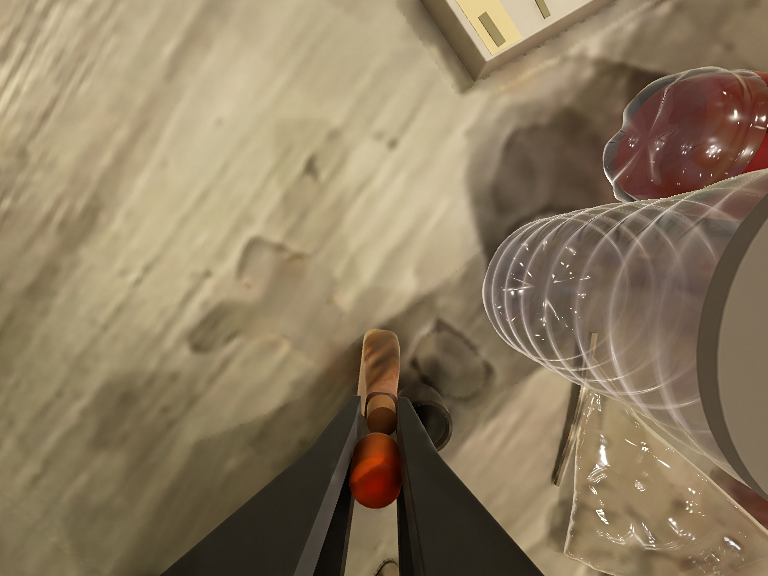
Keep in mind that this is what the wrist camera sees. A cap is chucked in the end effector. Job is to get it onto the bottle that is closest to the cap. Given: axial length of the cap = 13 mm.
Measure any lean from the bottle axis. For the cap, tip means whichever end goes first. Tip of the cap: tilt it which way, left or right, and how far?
2.7° to the left
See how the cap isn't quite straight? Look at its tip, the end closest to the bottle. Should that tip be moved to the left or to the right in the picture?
Left
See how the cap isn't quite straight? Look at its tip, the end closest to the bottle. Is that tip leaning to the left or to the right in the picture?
Right
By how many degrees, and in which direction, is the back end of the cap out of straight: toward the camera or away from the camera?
3.5°, toward the camera
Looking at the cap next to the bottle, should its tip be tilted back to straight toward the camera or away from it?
Its tip should be tilted back toward the camera.
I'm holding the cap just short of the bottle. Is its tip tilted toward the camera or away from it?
Away from the camera.
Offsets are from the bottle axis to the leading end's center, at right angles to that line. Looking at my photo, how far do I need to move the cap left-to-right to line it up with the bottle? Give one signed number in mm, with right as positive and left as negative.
+2 mm
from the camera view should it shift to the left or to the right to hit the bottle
to the right
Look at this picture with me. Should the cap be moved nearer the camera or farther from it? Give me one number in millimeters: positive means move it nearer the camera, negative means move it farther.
+3 mm
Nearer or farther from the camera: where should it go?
nearer
